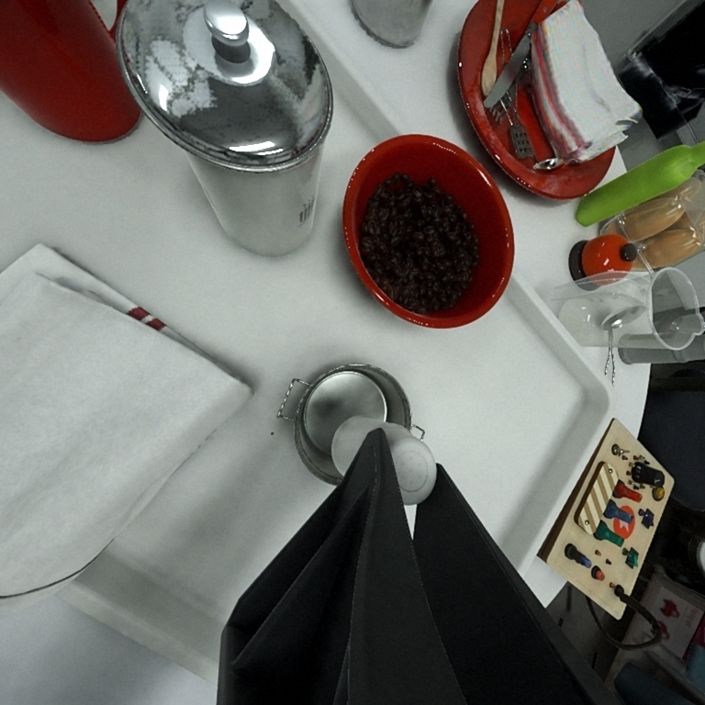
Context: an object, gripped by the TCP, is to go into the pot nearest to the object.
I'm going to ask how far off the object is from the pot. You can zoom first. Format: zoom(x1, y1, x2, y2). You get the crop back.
zoom(180, 340, 440, 600)
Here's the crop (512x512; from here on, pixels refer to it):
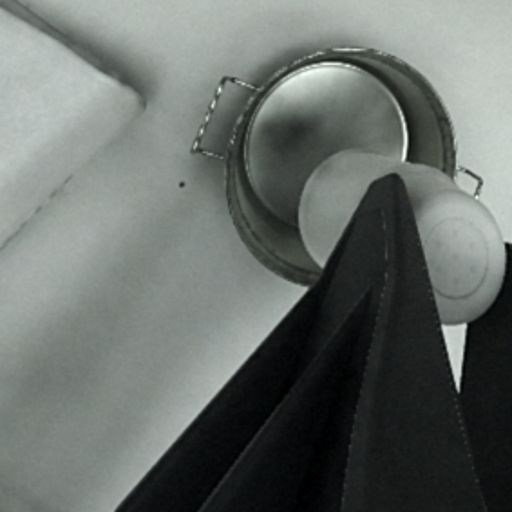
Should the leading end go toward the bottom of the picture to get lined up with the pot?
No
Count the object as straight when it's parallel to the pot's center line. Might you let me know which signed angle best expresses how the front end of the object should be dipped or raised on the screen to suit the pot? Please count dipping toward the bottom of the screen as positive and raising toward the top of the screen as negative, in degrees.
-12°
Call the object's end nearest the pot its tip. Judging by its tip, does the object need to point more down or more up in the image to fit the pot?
up
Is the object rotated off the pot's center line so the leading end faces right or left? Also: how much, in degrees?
Left, 2 degrees
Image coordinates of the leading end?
[357, 211]
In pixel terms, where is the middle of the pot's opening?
[349, 167]
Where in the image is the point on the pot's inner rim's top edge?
[349, 50]
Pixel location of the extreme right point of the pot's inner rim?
[455, 159]
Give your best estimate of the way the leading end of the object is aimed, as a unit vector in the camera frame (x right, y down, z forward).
[-0.28, 0.24, 0.93]
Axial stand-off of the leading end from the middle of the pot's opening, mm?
16.1 mm
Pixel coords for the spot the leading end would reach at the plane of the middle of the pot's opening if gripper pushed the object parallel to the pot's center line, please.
[346, 196]
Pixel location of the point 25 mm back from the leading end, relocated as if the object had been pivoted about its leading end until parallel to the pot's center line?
[380, 241]
